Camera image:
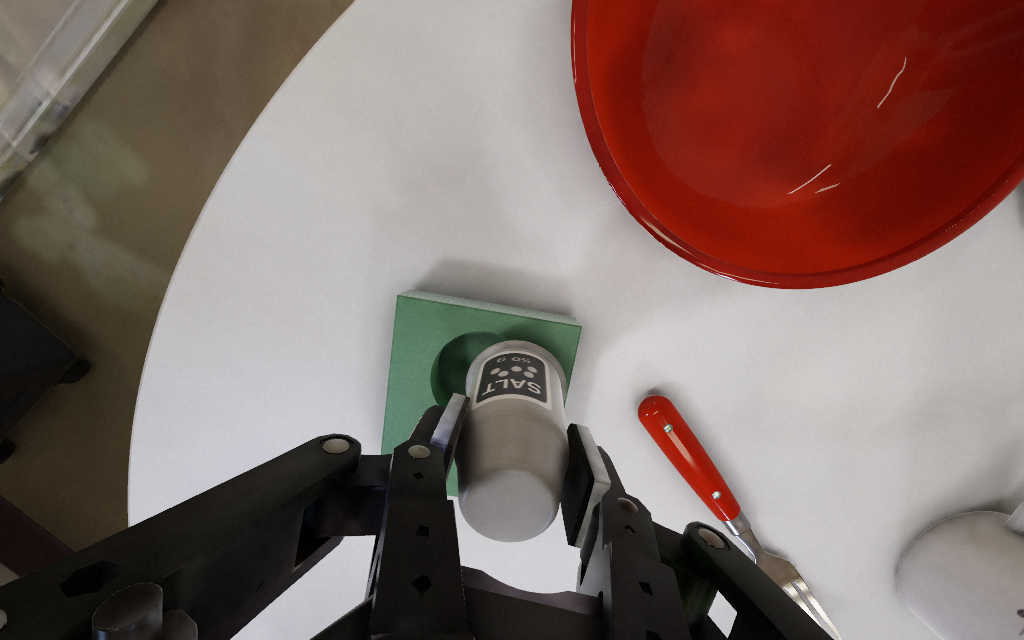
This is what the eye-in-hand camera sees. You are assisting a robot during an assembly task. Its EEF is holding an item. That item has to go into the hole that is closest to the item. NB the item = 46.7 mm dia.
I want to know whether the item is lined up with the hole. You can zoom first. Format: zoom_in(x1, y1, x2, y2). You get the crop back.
zoom_in(340, 280, 640, 580)
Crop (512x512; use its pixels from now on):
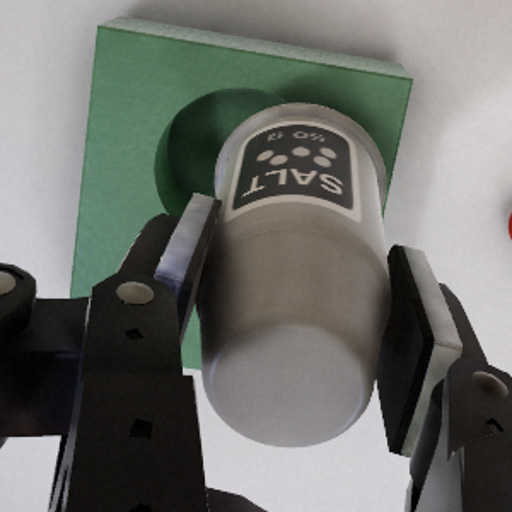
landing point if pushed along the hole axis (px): [300, 174]
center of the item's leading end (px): [300, 180]
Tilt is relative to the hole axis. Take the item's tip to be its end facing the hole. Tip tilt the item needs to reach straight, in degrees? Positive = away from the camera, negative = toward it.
+6°
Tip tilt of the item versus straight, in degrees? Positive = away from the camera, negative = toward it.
-6°
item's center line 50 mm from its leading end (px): [292, 301]
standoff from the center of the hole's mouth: 4.4 mm
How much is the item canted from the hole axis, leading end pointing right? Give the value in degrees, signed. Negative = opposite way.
+1
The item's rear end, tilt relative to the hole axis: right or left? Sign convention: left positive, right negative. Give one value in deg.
+1
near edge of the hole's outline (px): [251, 88]
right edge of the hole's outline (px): [329, 184]
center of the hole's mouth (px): [241, 173]
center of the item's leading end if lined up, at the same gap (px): [240, 179]
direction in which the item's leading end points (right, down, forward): [0.04, -0.30, 0.95]
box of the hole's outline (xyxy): [154, 88, 329, 253]
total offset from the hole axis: 16.5 mm
